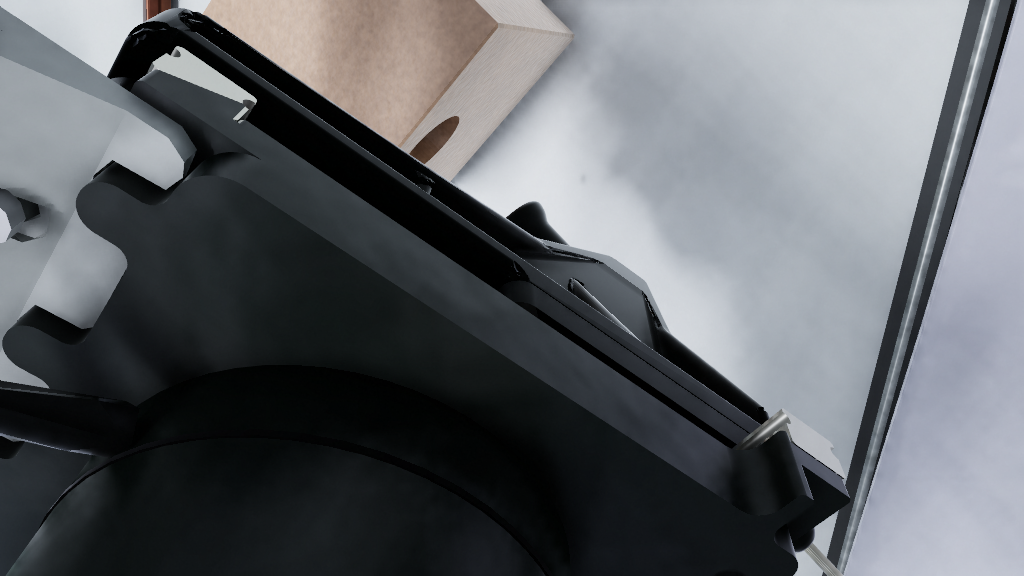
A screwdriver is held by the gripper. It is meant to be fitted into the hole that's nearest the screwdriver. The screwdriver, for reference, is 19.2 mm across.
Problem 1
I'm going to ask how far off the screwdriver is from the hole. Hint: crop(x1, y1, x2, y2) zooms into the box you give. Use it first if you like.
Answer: crop(280, 40, 540, 300)
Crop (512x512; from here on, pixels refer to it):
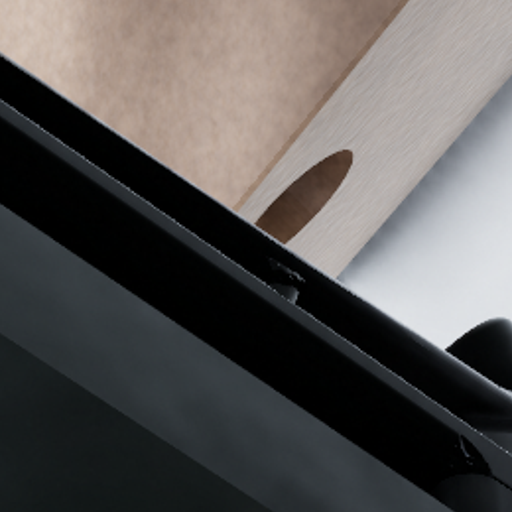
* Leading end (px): (442, 365)
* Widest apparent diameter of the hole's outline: 164 px
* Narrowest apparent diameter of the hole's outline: 40 px
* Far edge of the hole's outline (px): (307, 223)
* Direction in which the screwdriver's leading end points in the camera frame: [-0.68, -0.72, 0.13]
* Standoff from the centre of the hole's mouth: 27.3 mm
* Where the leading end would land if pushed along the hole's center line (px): (284, 204)
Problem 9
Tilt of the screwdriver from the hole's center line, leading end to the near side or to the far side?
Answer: Far side
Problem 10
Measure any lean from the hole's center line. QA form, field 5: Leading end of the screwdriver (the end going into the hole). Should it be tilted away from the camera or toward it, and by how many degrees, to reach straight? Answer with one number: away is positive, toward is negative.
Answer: -4°
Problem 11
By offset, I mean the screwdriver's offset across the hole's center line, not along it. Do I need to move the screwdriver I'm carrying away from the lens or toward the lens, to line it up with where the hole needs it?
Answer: I need to move it away from the lens.
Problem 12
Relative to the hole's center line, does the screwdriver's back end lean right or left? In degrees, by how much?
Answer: Left, 1°
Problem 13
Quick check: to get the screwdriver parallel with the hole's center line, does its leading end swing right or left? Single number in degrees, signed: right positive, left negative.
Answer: -1
